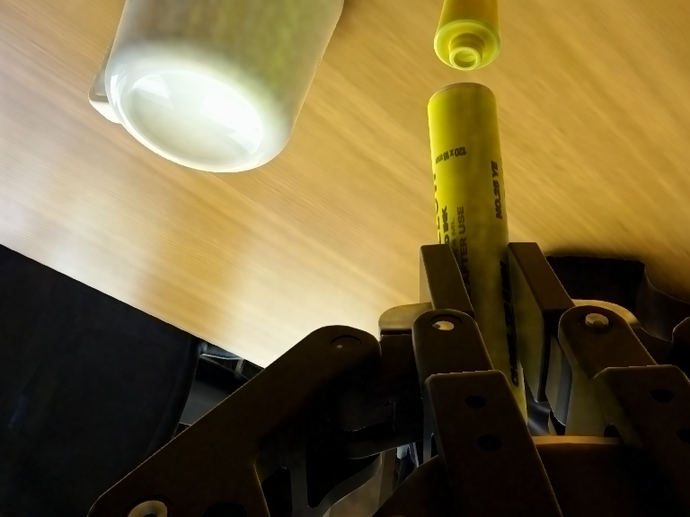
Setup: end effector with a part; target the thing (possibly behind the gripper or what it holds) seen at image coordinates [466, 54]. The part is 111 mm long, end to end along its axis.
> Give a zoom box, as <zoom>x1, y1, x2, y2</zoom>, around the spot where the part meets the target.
<zoom>360, 10, 570, 220</zoom>
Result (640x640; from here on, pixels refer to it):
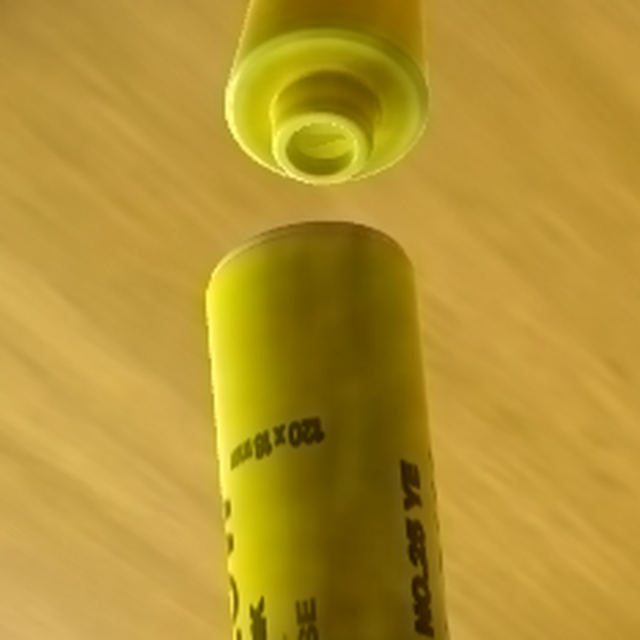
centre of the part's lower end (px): (309, 274)
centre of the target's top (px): (323, 135)
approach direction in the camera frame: [0.16, -0.85, 0.50]
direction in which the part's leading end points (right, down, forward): [-0.02, -0.94, 0.35]
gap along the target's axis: 15.3 mm
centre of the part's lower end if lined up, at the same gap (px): (311, 259)
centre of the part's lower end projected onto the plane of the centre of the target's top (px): (321, 151)

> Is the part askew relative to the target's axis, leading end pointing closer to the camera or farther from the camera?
closer

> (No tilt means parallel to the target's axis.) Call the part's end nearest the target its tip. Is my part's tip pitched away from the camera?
No.

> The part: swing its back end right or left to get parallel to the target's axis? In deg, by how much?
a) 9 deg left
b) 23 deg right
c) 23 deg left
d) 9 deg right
a

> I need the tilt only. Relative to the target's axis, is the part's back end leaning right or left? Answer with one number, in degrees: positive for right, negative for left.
9

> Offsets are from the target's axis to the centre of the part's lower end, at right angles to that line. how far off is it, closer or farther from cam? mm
farther, 1.9 mm

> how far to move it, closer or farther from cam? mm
closer, 1.9 mm
